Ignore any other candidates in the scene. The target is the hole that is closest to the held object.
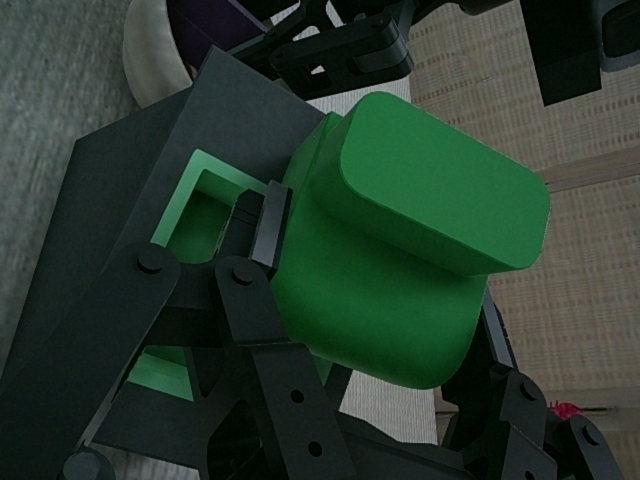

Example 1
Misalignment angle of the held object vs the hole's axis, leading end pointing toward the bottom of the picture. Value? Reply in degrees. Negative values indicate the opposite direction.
6
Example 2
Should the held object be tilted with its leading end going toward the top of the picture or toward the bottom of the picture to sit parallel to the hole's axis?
up
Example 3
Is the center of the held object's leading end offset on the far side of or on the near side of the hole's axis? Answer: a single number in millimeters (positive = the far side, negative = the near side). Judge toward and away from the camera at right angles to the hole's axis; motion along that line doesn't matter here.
30.0
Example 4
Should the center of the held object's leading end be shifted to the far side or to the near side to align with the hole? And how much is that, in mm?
30.0 mm to the near side
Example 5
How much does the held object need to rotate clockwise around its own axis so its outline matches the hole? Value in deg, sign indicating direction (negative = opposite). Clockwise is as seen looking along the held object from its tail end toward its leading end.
1
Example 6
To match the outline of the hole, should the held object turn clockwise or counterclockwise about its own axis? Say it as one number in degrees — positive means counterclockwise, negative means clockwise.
-1
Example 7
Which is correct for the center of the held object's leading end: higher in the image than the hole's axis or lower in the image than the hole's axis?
higher
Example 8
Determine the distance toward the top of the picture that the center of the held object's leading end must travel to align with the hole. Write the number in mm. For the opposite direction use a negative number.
-12.0
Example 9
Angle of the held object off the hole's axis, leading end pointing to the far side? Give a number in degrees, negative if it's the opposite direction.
5
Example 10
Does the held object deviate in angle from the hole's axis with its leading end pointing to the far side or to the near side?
far side
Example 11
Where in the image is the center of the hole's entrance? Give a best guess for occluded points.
(252, 297)
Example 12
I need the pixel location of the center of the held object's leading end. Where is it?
(344, 268)
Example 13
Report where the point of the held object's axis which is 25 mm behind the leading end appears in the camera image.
(376, 259)
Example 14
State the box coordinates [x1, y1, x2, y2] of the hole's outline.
[112, 167, 363, 420]
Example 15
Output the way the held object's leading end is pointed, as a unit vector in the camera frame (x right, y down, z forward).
[-0.33, 0.17, 0.93]
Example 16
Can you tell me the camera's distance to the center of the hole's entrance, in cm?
16.2 cm
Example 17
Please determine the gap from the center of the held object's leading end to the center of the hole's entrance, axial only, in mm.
7.1
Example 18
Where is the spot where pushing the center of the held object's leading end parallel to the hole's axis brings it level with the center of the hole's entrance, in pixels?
(335, 268)
